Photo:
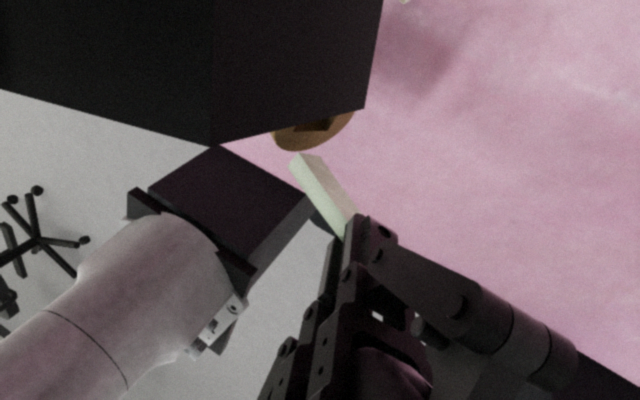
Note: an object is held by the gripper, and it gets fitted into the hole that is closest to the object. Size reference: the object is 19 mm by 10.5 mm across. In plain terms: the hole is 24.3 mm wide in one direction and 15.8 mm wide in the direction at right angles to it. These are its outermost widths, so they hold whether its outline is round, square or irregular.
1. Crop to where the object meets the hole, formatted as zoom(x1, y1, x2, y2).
zoom(190, 50, 390, 250)
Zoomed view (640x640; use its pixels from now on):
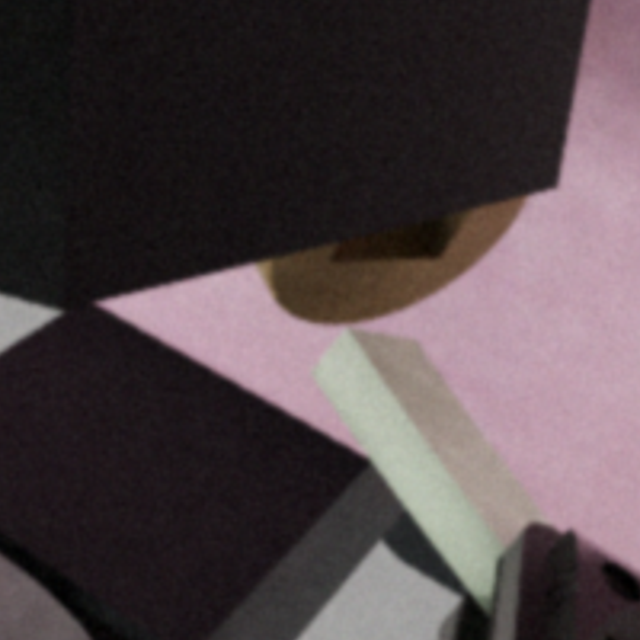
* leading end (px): (364, 355)
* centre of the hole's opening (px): (406, 226)
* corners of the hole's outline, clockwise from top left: (369, 191), (484, 191), (439, 257), (327, 262)
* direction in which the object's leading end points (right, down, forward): [-0.56, -0.74, 0.38]
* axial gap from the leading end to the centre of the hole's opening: 16 mm
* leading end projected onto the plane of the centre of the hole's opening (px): (321, 282)
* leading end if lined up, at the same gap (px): (452, 298)
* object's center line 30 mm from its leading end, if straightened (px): (453, 507)
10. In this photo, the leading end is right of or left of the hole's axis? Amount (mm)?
left, 17 mm
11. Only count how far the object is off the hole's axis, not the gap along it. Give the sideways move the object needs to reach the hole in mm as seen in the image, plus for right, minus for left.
+17 mm
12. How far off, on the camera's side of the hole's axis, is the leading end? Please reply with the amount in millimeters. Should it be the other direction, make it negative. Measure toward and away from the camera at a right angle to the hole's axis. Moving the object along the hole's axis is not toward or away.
-1
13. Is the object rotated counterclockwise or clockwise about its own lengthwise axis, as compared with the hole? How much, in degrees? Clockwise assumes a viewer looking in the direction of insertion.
clockwise, 18°
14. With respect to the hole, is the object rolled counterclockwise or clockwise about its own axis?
clockwise
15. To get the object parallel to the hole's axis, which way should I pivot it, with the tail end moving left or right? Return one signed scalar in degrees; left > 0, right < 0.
7
